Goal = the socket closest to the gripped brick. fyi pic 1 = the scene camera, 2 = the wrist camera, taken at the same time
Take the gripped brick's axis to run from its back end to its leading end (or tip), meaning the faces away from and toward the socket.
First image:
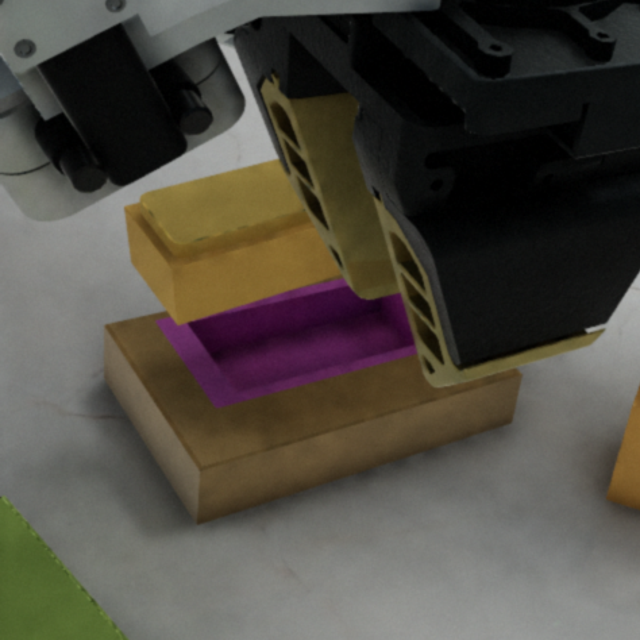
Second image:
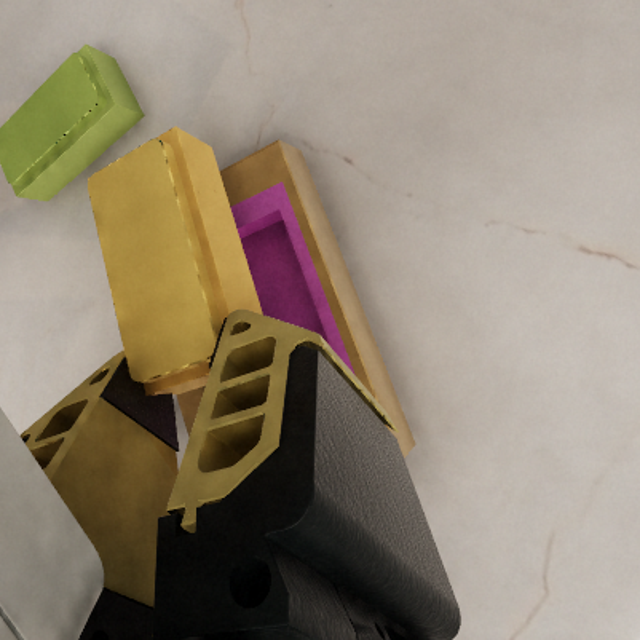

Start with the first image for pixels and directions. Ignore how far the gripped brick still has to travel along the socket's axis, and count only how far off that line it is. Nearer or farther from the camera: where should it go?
farther

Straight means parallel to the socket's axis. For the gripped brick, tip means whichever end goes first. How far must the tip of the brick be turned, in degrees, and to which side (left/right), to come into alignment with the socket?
6 degrees, left

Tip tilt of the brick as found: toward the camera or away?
As found, the tip is tilted 2° away from the camera.

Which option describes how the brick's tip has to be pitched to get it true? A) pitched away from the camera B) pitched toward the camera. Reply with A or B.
B

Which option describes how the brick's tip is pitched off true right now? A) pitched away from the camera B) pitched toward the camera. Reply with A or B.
A

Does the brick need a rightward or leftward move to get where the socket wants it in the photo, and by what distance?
Rightward, 16.5 mm

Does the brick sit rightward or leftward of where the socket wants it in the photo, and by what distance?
Leftward, 16.5 mm
